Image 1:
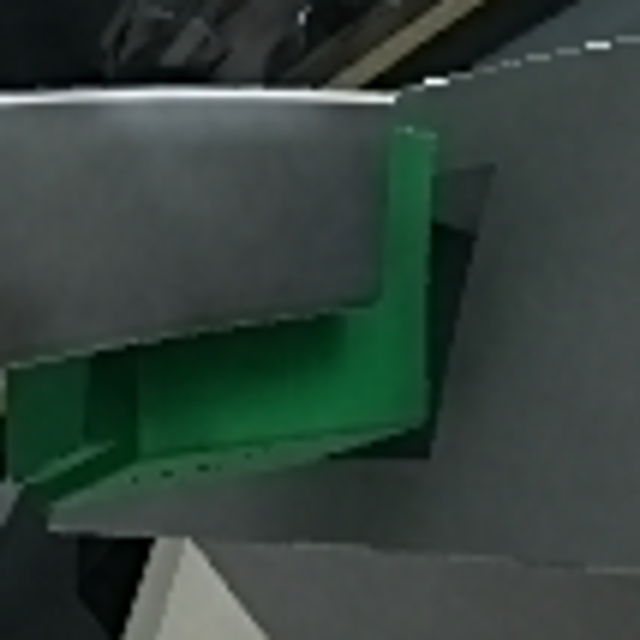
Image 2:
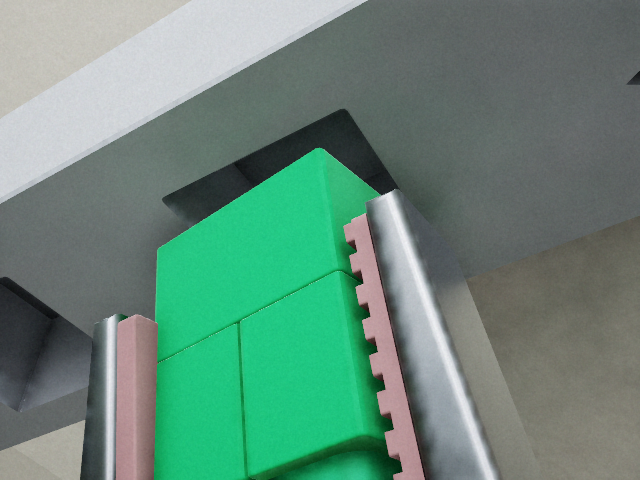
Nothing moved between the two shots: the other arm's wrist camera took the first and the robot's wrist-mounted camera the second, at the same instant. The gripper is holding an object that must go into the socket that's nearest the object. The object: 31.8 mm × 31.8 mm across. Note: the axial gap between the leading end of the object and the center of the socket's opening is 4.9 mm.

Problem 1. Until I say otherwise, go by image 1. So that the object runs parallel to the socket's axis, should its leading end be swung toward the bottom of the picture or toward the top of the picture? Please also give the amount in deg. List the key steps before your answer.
Leading end at [354, 305]
10 mm back along its center line: [288, 307]
If it were straight, that would be at [290, 289]
The difference has a component of 18.4 px toward the bottom of the picture
At about 9.62 px/mm, that's 18.4 / 9.62 = 1.9 mm
Its back end leans asin(1.9 / 10) = 11° that way, so its leading end points toward the top of the picture
Final answer: down, 11 degrees
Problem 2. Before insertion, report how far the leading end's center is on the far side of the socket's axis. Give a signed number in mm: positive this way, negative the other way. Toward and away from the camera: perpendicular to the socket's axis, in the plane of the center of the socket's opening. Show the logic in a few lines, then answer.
Image 1: leading end at [354, 305], socket at [384, 316]
Image 2: leading end at [302, 245], socket at [305, 224]
Let g be the gap along the axis, d the offset away from image 1's camera, and s the offset downward in image 1
s ≈ -0.3 mm
In image 1 it looks 4.3 mm out along the axis: 0.84 g + 0.55 d = 4.3
In image 2 it looks -0.4 mm across the axis (right is positive): -0.93 d + 0.37 s = -0.4
Solving: g = 4.9 mm, d = 0.3 mm
Final answer: 0.3
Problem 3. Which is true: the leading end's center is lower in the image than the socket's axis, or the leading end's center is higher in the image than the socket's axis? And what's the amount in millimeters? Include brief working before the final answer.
Leading end at [354, 305], socket at [384, 316]
Gap along the axis ≈ 4.9 mm
Pushed straight in, it lands at [383, 313]
Its miss has a component of 2.8 px toward the top of the picture
Scale that way ≈ 8.98 px/mm
Offset = 2.8 / 8.98 = 0.3 mm
Final answer: higher, 0.3 mm
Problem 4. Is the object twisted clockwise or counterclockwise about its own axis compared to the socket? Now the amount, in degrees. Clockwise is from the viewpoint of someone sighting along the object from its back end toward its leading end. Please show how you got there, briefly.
Across its leading end, its midline runs from [356, 446] to [359, 167]
Matched to the socket, that would run from [346, 447] to [369, 163]
So it's rolled about 8° counterclockwise
Final answer: counterclockwise, 8 degrees
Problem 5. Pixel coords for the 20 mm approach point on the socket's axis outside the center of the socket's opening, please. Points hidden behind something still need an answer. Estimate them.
[257, 283]
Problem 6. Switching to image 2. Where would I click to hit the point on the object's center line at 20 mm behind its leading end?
[317, 362]
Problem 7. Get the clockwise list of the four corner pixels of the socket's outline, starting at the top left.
[159, 198], [344, 106], [439, 248], [275, 313]
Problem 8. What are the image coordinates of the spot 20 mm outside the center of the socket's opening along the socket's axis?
[304, 323]
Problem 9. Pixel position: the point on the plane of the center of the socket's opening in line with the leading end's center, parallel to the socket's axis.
[303, 224]
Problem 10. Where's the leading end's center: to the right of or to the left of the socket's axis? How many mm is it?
left, 0.4 mm
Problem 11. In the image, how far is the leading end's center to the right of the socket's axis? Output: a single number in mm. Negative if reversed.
-0.4
